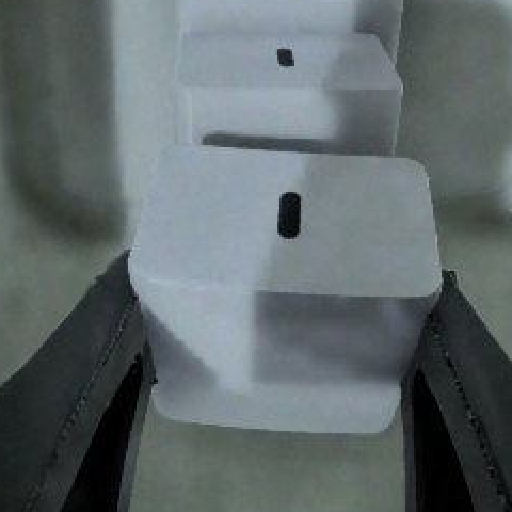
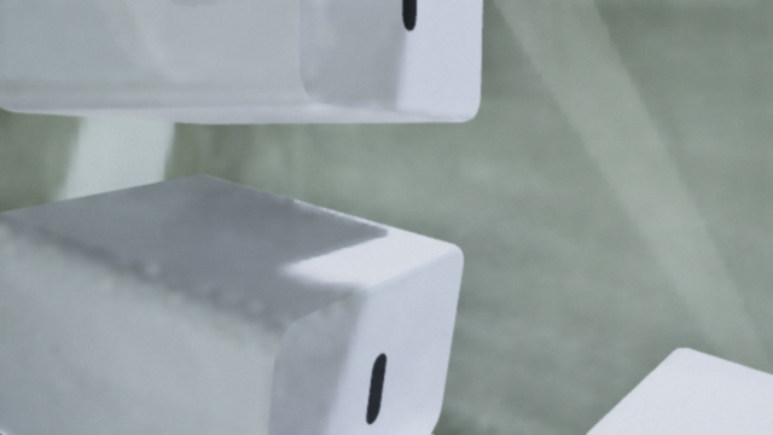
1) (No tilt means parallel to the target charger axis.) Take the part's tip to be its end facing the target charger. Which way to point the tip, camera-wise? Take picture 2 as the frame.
Away from the camera.

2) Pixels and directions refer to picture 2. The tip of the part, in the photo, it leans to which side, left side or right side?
right

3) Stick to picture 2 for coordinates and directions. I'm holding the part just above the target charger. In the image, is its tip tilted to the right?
Yes

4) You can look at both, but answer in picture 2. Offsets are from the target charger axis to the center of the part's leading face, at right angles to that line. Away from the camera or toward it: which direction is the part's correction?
Toward the camera.

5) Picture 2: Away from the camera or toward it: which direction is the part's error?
Away from the camera.
